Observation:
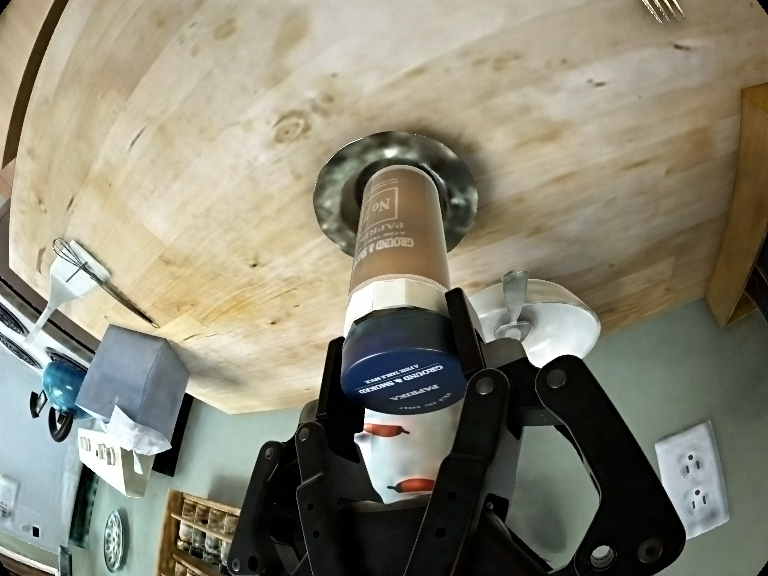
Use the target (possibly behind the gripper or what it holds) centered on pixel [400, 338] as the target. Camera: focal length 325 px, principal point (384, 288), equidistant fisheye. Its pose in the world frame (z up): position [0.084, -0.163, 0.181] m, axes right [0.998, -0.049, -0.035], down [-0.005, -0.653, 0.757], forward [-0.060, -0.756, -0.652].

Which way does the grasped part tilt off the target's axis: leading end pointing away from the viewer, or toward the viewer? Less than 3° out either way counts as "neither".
Away
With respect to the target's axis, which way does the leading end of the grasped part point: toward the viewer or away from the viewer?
Away
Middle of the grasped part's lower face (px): (407, 353)
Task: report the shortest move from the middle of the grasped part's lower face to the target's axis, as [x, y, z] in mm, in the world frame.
[-3.0, 1.9, 0.0]
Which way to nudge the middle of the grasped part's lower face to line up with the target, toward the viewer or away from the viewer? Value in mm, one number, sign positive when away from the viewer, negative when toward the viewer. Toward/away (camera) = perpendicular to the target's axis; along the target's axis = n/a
-1.9
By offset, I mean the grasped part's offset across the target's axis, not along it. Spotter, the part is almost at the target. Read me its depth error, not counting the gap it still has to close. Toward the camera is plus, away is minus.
-1.9 mm
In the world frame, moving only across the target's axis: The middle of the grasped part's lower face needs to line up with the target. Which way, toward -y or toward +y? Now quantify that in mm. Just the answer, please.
+y, 1.9 mm
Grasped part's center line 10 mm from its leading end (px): (408, 374)
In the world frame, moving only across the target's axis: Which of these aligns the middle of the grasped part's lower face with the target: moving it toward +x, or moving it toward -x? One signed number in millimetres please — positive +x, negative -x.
-3.0
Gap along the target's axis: 5.9 mm
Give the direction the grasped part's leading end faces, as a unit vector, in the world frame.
[-0.02, -0.10, -0.99]
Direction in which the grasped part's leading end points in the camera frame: [0.02, -0.69, 0.73]
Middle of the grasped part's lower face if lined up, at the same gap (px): (399, 351)
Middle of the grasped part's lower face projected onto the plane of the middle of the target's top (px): (407, 341)
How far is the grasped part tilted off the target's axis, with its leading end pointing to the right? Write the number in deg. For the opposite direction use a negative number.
-1
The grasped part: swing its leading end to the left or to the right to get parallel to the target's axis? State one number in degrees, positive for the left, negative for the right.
-1
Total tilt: 6°
